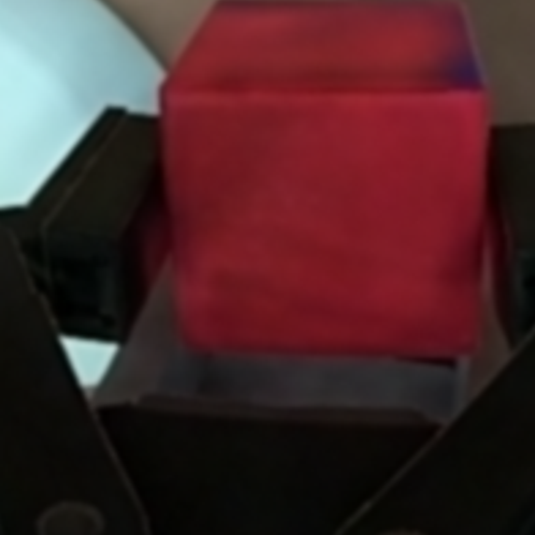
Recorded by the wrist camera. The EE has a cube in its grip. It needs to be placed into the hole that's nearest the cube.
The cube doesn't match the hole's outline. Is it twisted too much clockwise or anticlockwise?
anticlockwise
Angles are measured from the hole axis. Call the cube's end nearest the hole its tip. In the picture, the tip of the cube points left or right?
right
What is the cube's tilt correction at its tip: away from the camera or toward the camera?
The tip needs 9.1° away from the camera.
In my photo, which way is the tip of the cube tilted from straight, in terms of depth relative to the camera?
Toward the camera
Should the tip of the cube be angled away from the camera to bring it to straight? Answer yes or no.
yes
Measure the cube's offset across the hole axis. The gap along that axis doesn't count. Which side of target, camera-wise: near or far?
Far.
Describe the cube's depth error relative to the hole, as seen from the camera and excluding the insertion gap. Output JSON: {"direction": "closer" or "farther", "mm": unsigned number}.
{"direction": "farther", "mm": 7.2}
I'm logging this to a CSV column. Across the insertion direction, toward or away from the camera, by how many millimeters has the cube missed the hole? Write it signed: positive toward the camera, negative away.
-7.2
